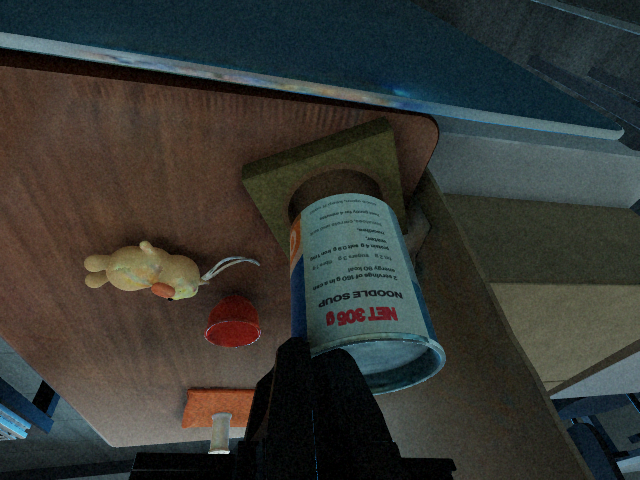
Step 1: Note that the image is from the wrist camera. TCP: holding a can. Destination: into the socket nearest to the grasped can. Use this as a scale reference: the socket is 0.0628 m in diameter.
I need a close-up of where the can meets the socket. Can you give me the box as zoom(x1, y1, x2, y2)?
zoom(180, 120, 510, 450)
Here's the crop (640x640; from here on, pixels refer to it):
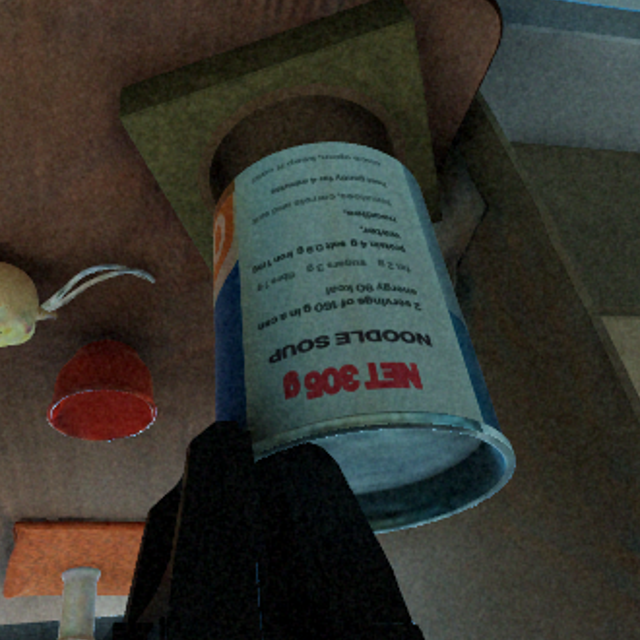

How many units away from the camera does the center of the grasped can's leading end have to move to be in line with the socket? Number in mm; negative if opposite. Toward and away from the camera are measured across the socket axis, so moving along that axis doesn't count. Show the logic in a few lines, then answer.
Leading end at [317, 222], socket at [303, 175]
Gap along the axis ≈ 28.6 mm
Pushed straight in, it lands at [302, 162]
Its miss has a component of 12.9 px toward the camera
Scale that way ≈ 2.28 px/mm
Offset = 12.9 / 2.28 = 5.7 mm
Answer: 5.7

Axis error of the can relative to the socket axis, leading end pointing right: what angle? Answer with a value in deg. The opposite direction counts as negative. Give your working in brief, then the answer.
Leading end at [317, 222]
50 mm back along its center line: [343, 372]
If it were straight, that would be at [353, 366]
The difference has a component of 11.9 px left
At about 4.13 px/mm, that's 11.9 / 4.13 = 2.9 mm
Its back end leans asin(2.9 / 50) = 3° that way, so its leading end points right
Answer: 3

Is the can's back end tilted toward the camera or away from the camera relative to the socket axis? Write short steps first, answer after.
If it were straight, the can would be seen about 46° from end-on
It's seen about 48° from end-on
Its back end leans 48 - 46 = 2° away from the camera, so its leading end points toward the camera
Answer: Away
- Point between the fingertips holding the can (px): [236, 456]
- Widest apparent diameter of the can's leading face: 211 px
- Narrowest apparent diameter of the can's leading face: 142 px
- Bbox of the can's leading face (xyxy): [213, 141, 422, 285]
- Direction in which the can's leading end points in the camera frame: [-0.07, -0.74, 0.67]
